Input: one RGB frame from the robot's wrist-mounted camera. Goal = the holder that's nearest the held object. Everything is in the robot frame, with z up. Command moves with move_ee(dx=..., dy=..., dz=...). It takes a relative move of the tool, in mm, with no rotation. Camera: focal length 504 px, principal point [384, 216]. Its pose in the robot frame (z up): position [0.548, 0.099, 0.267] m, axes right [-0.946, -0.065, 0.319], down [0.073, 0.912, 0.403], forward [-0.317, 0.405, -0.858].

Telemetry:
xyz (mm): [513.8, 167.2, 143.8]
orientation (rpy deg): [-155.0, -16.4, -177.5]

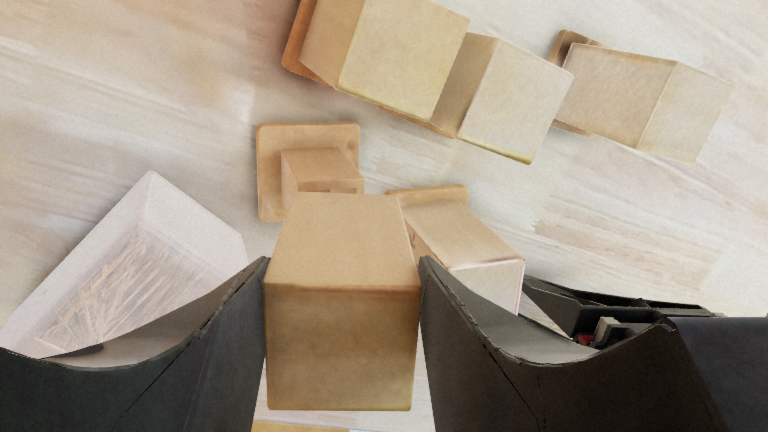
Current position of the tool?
[513.8, 167.2, 143.8]
